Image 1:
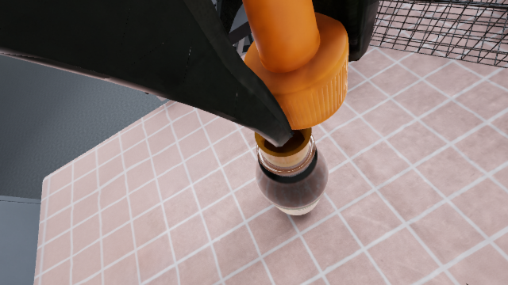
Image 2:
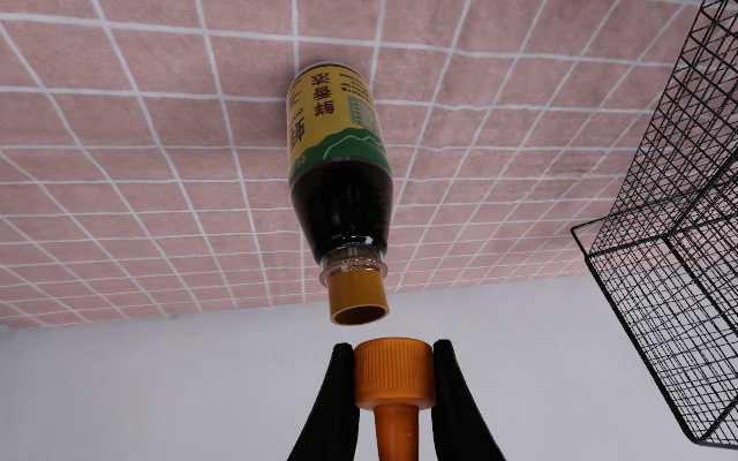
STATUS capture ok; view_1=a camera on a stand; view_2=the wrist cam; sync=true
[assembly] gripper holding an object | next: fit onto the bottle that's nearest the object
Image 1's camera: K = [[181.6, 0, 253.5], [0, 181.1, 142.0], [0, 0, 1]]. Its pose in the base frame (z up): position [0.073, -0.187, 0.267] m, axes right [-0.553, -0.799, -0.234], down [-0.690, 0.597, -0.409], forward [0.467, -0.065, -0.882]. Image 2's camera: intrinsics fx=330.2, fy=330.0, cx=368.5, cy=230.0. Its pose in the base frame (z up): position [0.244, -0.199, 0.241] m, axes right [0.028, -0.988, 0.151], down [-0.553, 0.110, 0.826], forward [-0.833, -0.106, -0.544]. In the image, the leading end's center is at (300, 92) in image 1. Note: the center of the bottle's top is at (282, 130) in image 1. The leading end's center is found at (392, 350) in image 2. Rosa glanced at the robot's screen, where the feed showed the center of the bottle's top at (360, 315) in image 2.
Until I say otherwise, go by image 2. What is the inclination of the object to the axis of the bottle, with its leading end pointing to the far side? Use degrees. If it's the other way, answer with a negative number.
5
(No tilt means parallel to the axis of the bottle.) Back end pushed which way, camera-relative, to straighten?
Away from the camera.
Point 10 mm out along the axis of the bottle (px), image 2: (363, 339)
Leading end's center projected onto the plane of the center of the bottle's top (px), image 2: (385, 311)
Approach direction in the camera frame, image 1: [0.23, 0.41, 0.88]
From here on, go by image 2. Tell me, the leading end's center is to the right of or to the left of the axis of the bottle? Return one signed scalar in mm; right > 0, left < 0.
11
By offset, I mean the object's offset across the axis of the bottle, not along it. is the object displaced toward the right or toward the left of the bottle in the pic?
toward the right
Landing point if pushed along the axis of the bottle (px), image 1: (300, 115)
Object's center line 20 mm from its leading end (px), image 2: (395, 406)
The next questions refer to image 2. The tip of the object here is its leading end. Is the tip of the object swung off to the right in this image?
Yes.
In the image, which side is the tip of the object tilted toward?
Right
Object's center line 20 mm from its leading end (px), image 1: (287, 49)
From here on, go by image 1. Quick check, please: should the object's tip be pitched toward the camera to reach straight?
Yes
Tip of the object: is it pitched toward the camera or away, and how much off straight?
Away, 2°
